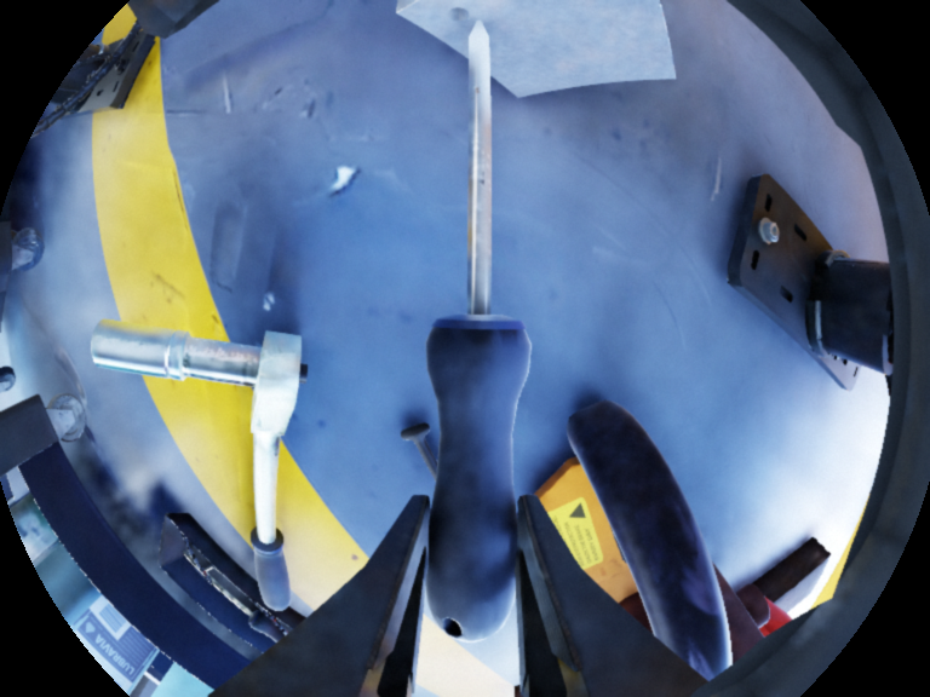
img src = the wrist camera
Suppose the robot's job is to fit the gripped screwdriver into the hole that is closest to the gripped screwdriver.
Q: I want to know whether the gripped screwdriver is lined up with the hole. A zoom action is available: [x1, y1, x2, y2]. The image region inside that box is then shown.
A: [420, 0, 550, 130]
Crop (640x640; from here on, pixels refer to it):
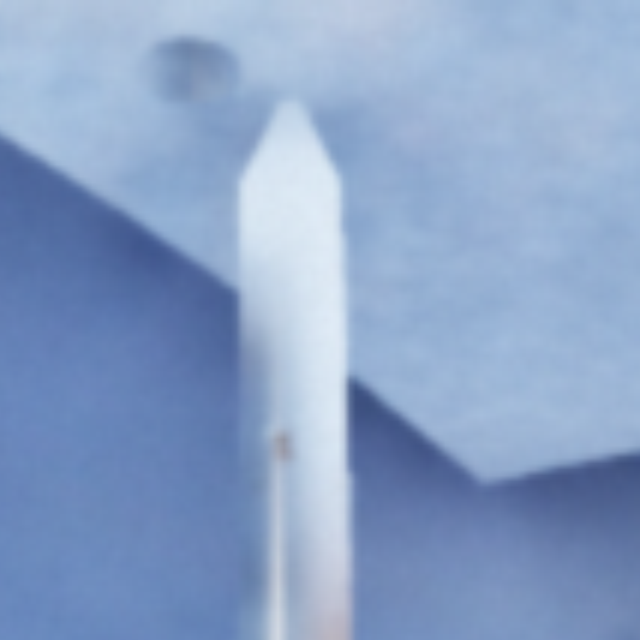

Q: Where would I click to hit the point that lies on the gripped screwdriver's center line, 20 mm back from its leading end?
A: [291, 309]

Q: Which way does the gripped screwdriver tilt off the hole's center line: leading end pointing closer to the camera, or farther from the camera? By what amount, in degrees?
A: 6° farther

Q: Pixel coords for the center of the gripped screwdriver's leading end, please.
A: [289, 107]

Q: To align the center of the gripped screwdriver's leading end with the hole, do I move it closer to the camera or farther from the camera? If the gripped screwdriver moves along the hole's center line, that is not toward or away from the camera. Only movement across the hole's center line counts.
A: closer

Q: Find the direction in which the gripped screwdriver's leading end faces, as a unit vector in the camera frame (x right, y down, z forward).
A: [0.01, -0.99, -0.13]

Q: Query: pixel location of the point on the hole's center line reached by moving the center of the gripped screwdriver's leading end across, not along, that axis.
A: [187, 74]

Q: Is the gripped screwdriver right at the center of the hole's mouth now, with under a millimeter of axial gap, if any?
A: yes

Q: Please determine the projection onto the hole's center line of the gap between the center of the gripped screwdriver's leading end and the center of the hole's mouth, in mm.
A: 0.4

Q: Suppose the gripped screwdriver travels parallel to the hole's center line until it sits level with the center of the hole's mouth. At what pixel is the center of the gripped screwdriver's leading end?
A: [289, 103]
